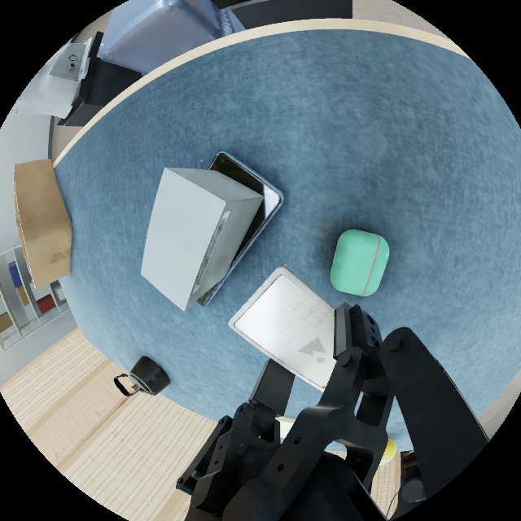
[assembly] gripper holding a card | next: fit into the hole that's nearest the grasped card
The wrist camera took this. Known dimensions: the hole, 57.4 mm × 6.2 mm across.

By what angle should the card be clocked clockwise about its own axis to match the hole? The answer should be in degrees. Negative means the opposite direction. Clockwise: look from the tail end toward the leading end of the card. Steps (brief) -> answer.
Across its leading end, its midline runs from (228, 322) to (279, 264)
Matched to the hole, that would run from (228, 321) to (279, 265)
So it's rolled about 1° clockwise
Answer: -1
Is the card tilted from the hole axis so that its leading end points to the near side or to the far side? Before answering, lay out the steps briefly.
If it were straight, the card would be seen about 87° from end-on
It's seen about 93° from end-on
Its tail end leans 93 - 87 = 6° to the far side, so its leading end points to the near side
Answer: near side
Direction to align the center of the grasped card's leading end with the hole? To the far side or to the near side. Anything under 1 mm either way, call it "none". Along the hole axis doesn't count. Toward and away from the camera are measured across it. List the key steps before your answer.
Leading end at (250, 297), hole at (208, 256)
Gap along the axis ≈ 37.4 mm
Pushed straight in, it lands at (198, 261)
Its miss has a component of 5.8 px to the near side
Scale that way ≈ 0.54 px/mm
Offset = 5.8 / 0.54 = 10.7 mm
Answer: far side
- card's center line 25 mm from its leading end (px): (284, 324)
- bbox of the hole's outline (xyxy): [194, 217, 227, 289]
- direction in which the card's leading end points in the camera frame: [-0.77, -0.64, 0.02]
